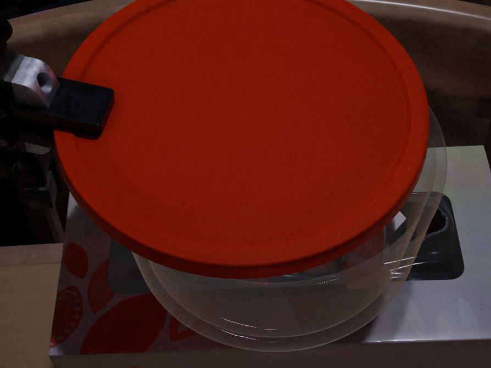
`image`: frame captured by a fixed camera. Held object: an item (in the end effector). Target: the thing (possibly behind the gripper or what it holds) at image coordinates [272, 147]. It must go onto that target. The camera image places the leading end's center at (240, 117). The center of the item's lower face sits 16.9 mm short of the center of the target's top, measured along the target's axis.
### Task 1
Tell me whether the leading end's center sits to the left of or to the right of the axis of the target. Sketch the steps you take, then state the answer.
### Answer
Leading end at (240, 117), target at (272, 147)
Gap along the axis ≈ 16.9 mm
Pushed straight on, it lands at (241, 144)
Its miss has a component of 30.9 px to the left
Scale that way ≈ 2.26 px/mm
Offset = 30.9 / 2.26 = 13.7 mm
So: left

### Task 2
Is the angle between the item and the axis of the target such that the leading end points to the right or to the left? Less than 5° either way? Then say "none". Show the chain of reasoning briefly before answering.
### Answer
Leading end at (240, 117)
10 mm back along its center line: (240, 102)
If it were straight, that would be at (239, 100)
The difference has a component of 1.0 px to the right
At about 2.39 px/mm, that's 1.0 / 2.39 = 0.4 mm
Its rear end leans asin(0.4 / 10) = 2° that way, so its leading end points to the left
So: none

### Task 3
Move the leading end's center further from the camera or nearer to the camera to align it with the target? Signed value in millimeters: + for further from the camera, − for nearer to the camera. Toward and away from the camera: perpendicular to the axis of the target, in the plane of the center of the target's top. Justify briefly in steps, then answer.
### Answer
Leading end at (240, 117), target at (272, 147)
Gap along the axis ≈ 16.9 mm
Pushed straight on, it lands at (241, 144)
Its miss has a component of 3.9 px further from the camera
Scale that way ≈ 1.66 px/mm
Offset = 3.9 / 1.66 = 2.3 mm
So: -2.3

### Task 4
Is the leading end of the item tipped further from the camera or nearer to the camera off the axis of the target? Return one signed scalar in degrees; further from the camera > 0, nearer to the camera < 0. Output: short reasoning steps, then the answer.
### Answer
If it were straight, the item would be seen about 45° from end-on
It's seen about 40° from end-on
Its rear end leans 45 - 40 = 5° nearer to the camera, so its leading end points further from the camera
So: 5
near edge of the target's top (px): (279, 291)
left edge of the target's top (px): (102, 153)
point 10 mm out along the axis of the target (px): (272, 131)
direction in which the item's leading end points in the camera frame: [0.01, 0.55, 0.83]
